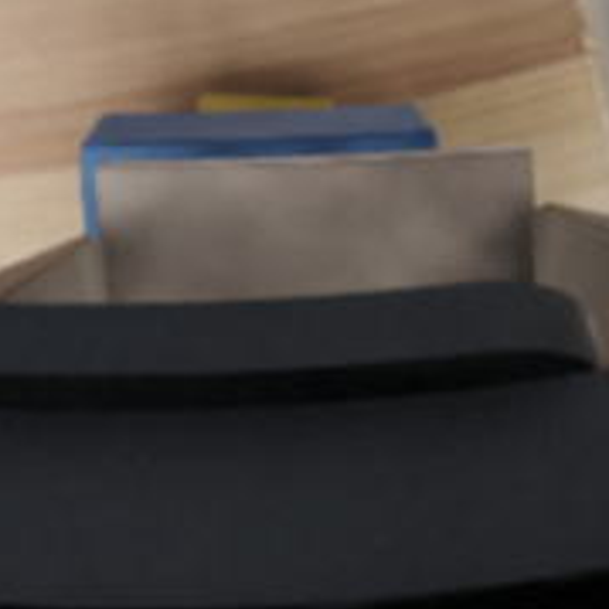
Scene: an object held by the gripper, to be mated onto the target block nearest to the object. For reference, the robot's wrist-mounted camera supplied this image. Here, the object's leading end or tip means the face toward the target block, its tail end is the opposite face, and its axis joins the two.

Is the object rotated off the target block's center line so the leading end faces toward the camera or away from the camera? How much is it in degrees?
away, 10°
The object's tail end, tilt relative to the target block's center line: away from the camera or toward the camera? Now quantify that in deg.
toward, 10°
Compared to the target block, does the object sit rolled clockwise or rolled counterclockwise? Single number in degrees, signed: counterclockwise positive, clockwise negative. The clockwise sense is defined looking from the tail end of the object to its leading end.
0
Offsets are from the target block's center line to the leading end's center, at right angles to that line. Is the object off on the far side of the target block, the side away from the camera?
No
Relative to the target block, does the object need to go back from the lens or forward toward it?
Back from the lens, 1.0 mm.
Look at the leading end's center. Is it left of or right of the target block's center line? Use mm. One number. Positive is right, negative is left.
+7.8
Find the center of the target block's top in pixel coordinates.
(262, 222)
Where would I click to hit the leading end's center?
(316, 249)
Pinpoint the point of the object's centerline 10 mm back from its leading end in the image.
(319, 259)
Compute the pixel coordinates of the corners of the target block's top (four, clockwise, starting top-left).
(77, 141), (439, 129), (443, 290), (87, 303)
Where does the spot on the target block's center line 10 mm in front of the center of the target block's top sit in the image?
(262, 239)
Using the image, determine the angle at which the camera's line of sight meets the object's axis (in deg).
8°
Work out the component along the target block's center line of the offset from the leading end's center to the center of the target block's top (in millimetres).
21.0 mm
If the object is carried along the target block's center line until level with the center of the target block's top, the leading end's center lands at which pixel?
(309, 211)
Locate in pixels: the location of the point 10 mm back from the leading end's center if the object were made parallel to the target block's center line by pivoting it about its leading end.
(320, 271)
